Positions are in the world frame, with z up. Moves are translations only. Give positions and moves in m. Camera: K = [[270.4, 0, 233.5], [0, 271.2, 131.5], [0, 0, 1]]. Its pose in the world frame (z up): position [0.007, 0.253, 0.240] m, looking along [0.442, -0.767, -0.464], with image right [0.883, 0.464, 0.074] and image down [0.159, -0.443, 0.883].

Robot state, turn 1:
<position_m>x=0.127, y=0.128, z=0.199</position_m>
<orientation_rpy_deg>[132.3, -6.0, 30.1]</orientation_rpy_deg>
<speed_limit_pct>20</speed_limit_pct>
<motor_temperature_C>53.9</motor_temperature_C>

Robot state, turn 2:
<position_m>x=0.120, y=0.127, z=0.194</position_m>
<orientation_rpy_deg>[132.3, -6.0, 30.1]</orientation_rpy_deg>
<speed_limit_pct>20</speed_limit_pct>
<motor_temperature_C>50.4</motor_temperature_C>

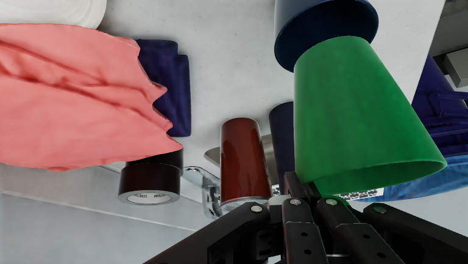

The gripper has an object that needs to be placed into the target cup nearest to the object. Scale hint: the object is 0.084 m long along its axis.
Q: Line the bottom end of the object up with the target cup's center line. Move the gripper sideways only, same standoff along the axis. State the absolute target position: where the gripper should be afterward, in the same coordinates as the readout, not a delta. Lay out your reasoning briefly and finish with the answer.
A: Now at x=0.120, y=0.127, z=0.194
Move by x=0.013, y=-0.009, z=0.000
x: 0.120 + 0.013 = 0.133
y: 0.127 - 0.009 = 0.118
z: 0.194 + 0.000 = 0.194
Final answer: x=0.133, y=0.118, z=0.194
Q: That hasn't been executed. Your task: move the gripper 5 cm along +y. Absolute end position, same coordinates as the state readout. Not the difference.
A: x=0.120, y=0.177, z=0.194
